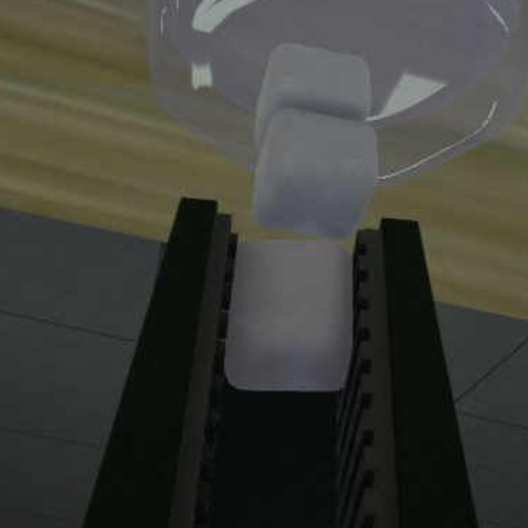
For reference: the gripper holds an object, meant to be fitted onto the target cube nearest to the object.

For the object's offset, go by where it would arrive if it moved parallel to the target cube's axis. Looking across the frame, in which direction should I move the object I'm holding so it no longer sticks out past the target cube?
To the right.

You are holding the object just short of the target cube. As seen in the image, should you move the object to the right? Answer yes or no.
Yes

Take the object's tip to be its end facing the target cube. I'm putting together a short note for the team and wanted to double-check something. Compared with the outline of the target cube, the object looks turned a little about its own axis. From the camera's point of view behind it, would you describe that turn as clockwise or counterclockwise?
Counterclockwise

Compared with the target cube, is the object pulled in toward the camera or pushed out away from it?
Pulled in
